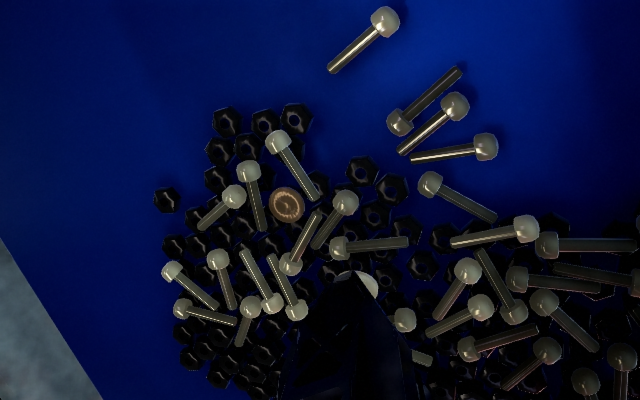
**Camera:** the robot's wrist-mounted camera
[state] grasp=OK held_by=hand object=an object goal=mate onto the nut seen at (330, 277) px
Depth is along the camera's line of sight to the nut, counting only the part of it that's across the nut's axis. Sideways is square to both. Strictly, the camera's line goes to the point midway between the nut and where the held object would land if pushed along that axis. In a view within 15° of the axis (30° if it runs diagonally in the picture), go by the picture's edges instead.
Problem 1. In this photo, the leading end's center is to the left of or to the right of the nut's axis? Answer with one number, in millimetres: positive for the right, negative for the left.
7
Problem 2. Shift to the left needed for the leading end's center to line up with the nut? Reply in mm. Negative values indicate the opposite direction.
7
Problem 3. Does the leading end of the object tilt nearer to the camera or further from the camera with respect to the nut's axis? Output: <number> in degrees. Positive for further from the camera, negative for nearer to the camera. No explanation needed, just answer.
-13
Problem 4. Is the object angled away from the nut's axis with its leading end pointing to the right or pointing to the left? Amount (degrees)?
left, 13°
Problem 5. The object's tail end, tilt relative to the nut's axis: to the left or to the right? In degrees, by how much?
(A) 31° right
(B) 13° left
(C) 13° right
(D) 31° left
C
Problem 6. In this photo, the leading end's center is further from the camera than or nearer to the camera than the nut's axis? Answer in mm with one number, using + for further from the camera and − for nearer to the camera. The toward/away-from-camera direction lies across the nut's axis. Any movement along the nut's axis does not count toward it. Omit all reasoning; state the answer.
-5
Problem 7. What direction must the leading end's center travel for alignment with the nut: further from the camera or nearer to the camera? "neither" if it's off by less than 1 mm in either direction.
further
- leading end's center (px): (356, 285)
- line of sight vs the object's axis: 50°
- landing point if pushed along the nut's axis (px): (360, 278)
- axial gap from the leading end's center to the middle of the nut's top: 4 mm
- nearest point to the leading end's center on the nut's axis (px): (326, 284)
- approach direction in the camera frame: [0.33, -0.38, 0.87]
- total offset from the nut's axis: 9 mm
